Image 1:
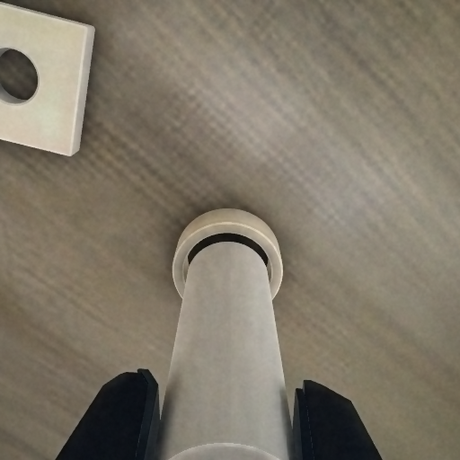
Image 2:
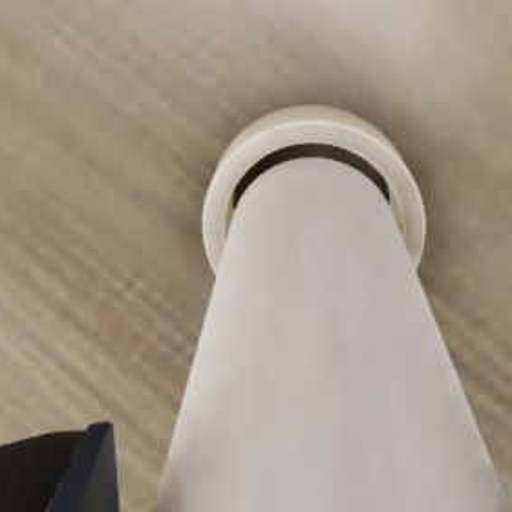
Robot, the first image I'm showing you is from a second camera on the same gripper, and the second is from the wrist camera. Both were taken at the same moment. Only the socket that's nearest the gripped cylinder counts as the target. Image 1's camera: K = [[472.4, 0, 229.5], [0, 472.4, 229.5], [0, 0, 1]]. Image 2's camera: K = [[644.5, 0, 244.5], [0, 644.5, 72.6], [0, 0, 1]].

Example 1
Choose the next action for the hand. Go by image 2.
It's lined up and straight, so guide it straight in.
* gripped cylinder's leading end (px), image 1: (227, 278)
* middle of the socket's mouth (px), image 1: (227, 274)
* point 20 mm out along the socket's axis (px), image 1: (226, 302)
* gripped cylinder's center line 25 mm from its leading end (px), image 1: (226, 315)
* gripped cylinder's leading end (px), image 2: (312, 236)
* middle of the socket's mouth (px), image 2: (312, 230)
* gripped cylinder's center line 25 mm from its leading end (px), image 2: (317, 306)
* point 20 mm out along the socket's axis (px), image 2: (317, 280)
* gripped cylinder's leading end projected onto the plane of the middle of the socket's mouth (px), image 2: (312, 230)
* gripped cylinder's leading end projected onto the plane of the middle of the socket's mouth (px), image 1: (227, 274)
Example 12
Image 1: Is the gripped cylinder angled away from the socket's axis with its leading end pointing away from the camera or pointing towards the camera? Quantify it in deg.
0°
